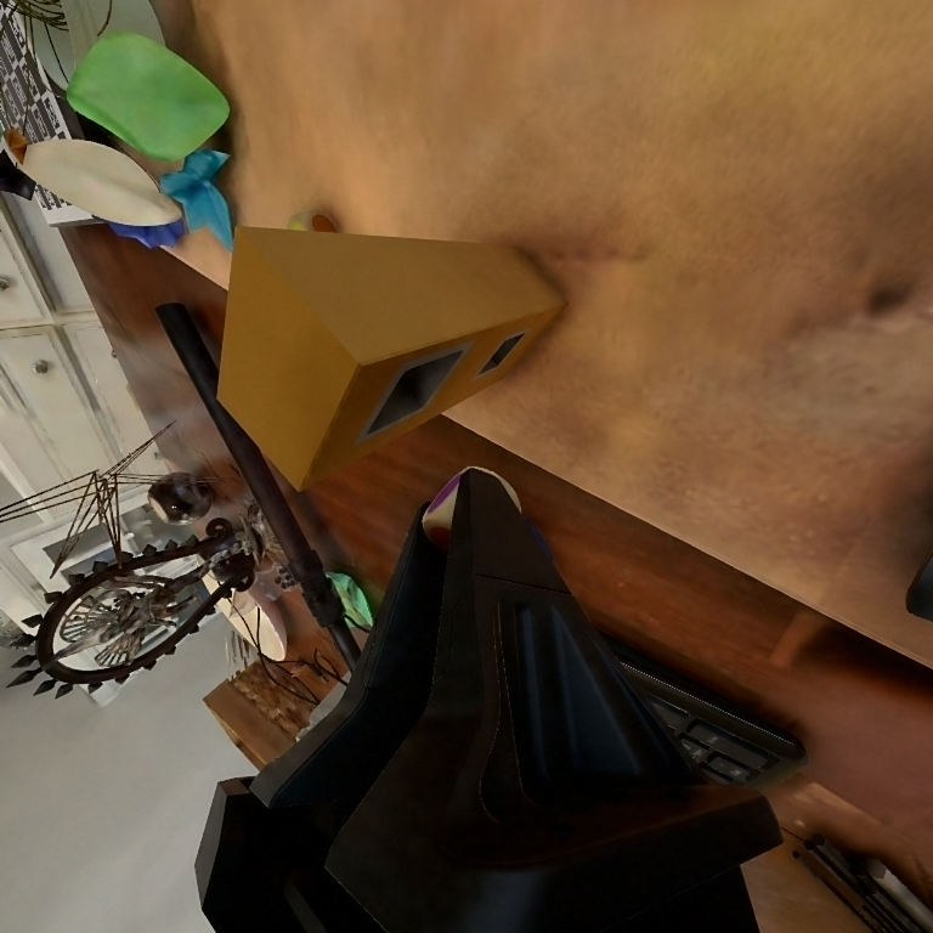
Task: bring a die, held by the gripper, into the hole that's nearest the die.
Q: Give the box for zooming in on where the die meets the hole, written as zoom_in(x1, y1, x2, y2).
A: zoom_in(260, 310, 510, 560)
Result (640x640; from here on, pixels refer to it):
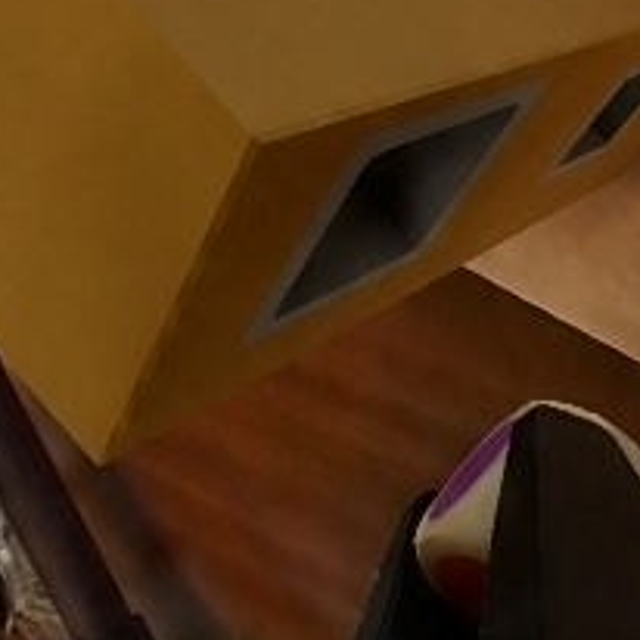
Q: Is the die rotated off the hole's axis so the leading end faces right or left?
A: Left
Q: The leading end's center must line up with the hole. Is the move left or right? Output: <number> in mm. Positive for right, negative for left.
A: 12.9
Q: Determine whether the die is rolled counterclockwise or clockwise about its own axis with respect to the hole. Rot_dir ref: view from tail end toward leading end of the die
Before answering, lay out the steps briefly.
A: Across its leading end, its midline runs from [420, 538] to [519, 404]
Matched to the hole, that would run from [431, 531] to [509, 413]
So it's rolled about 14° counterclockwise
Final answer: Counterclockwise
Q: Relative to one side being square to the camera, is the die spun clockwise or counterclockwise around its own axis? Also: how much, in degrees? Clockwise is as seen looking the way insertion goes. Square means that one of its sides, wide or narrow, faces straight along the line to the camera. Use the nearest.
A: Clockwise, 28°
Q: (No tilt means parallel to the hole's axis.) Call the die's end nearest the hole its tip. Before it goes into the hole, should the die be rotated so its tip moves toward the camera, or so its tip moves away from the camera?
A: It should be rotated so its tip moves away from the camera.
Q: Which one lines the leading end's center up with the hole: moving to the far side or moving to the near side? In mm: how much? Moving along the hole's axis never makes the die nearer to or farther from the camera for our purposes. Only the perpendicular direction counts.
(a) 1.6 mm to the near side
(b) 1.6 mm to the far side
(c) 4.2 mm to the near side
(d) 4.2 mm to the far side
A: c
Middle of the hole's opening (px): [397, 211]
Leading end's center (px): [473, 467]
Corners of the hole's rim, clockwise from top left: [369, 155], [524, 100], [416, 249], [267, 324]
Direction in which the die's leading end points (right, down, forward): [-0.74, -0.66, -0.14]
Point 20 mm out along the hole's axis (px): [519, 345]
